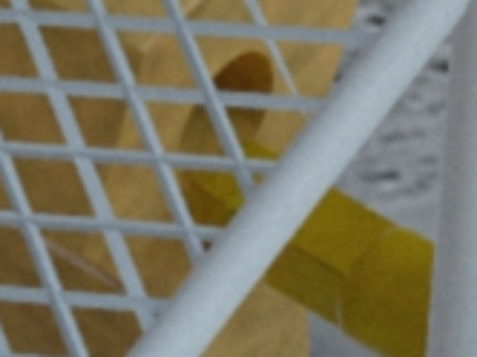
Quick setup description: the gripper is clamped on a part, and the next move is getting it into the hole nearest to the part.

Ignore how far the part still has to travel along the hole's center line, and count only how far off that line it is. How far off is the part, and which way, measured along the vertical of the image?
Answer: 6 mm toward the bottom
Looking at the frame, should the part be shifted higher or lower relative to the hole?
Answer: Higher
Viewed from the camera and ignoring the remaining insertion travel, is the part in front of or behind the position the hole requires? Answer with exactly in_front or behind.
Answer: behind
